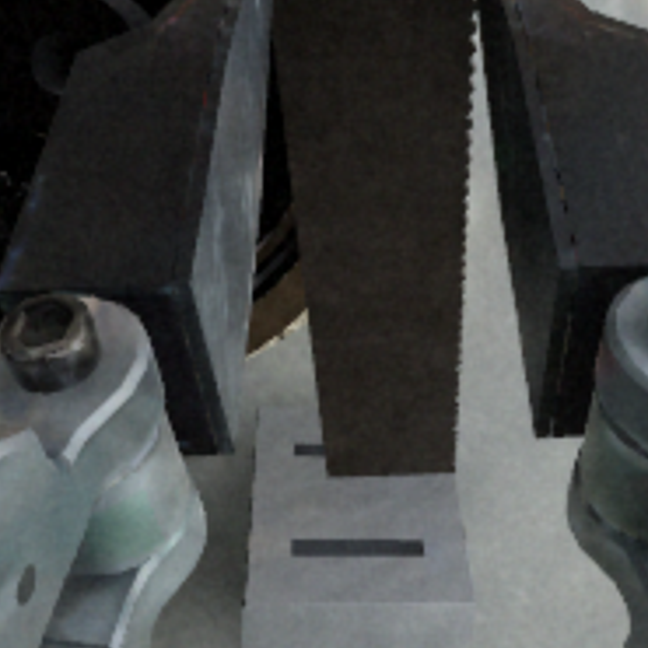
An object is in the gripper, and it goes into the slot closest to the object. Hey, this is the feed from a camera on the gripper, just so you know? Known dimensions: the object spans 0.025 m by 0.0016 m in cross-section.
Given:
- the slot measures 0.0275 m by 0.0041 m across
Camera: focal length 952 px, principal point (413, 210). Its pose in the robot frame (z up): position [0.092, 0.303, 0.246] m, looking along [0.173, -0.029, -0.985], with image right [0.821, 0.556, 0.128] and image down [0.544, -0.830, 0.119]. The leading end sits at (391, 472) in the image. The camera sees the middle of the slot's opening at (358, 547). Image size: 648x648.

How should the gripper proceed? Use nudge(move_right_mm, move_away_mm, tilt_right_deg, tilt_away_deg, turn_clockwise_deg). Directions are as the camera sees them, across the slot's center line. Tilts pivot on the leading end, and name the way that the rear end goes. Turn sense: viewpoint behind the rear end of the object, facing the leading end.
nudge(-4.6, 0.8, 6, 13, -2)

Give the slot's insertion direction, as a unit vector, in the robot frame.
[0.45, -0.79, -0.41]

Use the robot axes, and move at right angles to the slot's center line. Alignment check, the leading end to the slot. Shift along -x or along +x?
-x

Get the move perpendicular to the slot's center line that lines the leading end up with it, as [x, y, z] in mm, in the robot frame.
[-4.1, -1.6, -1.4]

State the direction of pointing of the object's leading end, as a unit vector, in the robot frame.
[0.52, -0.62, -0.59]
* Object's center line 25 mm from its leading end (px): (388, 396)
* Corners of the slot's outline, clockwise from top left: (292, 539), (422, 539), (424, 556), (291, 555)
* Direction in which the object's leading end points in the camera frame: [0.00, 0.73, 0.69]
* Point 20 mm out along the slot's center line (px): (367, 479)
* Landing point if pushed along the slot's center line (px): (379, 553)
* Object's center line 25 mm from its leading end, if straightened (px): (406, 374)
